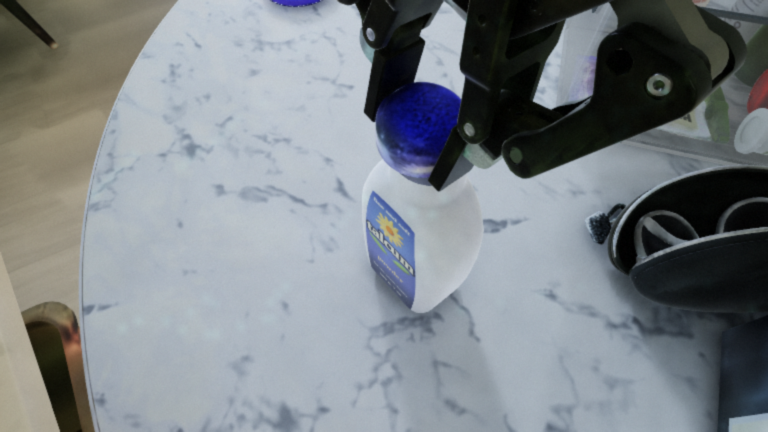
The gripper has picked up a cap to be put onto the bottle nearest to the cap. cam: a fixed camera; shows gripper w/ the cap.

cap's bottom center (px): (420, 138)
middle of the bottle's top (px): (430, 152)
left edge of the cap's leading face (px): (375, 132)
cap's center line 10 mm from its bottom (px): (422, 125)
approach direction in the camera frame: [0.00, 0.50, 0.87]
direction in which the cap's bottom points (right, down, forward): [0.00, 0.36, 0.93]
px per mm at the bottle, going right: 2.2
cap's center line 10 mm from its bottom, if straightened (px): (422, 123)
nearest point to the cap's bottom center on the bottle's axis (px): (431, 146)
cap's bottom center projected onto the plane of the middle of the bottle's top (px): (419, 144)
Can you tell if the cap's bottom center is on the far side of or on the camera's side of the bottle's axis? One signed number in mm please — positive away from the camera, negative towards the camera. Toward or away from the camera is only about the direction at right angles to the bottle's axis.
+4.0
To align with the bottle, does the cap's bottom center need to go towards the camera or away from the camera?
towards
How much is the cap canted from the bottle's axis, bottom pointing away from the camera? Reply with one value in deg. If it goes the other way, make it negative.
+9
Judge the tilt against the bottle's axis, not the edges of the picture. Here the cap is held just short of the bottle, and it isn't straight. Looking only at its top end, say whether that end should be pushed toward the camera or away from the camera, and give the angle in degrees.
Away from the camera, 9°
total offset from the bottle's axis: 6.7 mm
